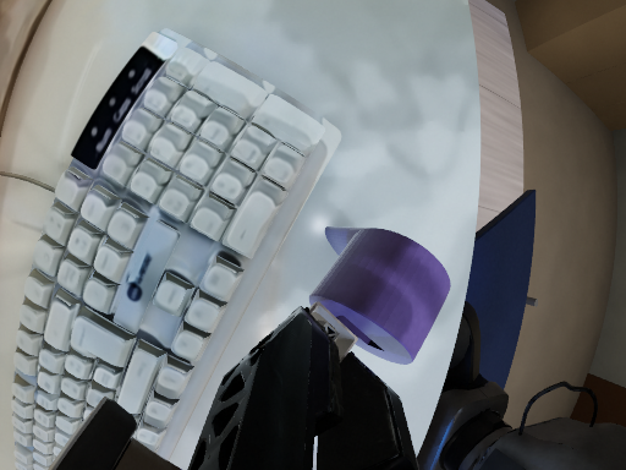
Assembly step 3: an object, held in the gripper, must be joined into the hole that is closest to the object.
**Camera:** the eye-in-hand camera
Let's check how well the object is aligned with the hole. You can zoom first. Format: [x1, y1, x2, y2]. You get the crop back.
[260, 220, 430, 390]
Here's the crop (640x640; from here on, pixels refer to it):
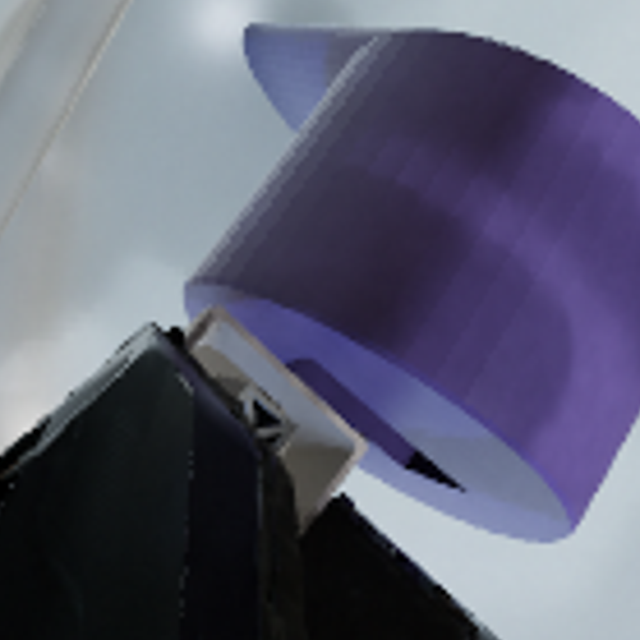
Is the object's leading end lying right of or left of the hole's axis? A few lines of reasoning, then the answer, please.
Leading end at [276, 372], hole at [368, 424]
Gap along the axis ≈ 0.6 mm
Pushed straight in, it lands at [279, 368]
Its miss has a component of 105.4 px left
Scale that way ≈ 9.7 px/mm
Offset = 105.4 / 9.7 = 10.9 mm
Answer: Left
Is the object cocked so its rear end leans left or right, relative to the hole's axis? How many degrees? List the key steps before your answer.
Leading end at [276, 372]
10 mm back along its center line: [217, 448]
If it were straight, that would be at [220, 450]
The difference has a component of 3.0 px left
At about 9.86 px/mm, that's 3.0 / 9.86 = 0.3 mm
Its rear end leans asin(0.3 / 10) = 2° that way, so its leading end points right
Answer: Left, 2°
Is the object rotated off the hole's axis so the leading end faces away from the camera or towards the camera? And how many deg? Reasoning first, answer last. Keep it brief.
If it were straight, the object would be seen about 77° from end-on
It's seen about 77° from end-on
Its rear end leans 77 - 77 = 0°
Answer: 0°
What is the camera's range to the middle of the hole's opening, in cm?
11.3 cm
